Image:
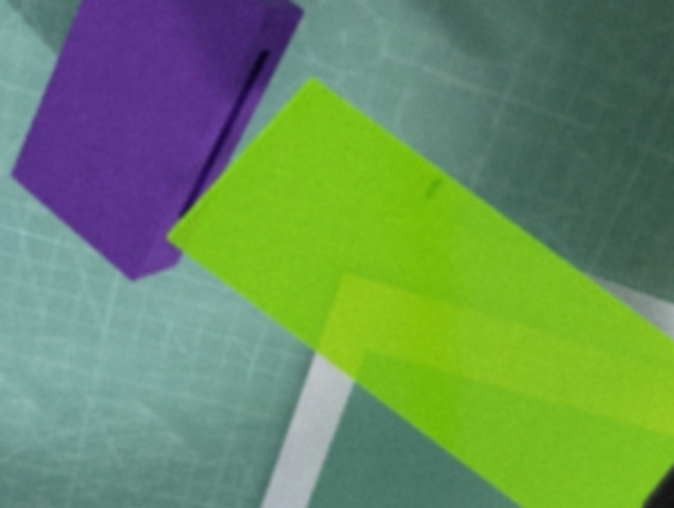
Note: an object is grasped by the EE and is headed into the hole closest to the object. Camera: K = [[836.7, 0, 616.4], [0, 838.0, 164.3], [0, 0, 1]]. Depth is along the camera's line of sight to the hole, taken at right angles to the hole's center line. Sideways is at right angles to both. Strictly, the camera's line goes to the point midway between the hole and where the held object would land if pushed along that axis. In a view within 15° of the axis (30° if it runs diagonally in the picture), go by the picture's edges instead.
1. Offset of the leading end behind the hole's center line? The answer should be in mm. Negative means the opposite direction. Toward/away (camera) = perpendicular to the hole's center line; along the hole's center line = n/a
0.1
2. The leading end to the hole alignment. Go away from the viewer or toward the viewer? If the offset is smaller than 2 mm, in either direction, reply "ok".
ok
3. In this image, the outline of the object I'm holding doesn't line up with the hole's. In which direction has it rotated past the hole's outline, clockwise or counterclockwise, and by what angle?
Clockwise, 34°.
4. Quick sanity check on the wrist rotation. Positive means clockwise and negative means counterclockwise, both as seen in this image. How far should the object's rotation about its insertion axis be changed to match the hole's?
-34°
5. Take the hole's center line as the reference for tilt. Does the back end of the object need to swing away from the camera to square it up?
No
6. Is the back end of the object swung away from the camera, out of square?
Yes
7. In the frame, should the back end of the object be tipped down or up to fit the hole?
down
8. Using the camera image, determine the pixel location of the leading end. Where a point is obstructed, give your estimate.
(242, 155)
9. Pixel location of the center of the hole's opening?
(222, 137)
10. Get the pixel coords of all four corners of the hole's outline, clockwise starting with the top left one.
(261, 50), (271, 50), (187, 216), (177, 219)
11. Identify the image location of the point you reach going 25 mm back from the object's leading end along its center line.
(325, 216)
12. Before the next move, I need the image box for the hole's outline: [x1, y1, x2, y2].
[177, 50, 271, 219]
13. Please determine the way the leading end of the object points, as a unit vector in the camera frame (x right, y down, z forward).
[-0.81, -0.58, 0.06]
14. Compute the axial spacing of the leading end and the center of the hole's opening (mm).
6.7 mm
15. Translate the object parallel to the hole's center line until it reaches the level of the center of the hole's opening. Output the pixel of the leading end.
(222, 138)
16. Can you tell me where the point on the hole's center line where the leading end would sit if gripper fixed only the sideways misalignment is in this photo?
(243, 154)
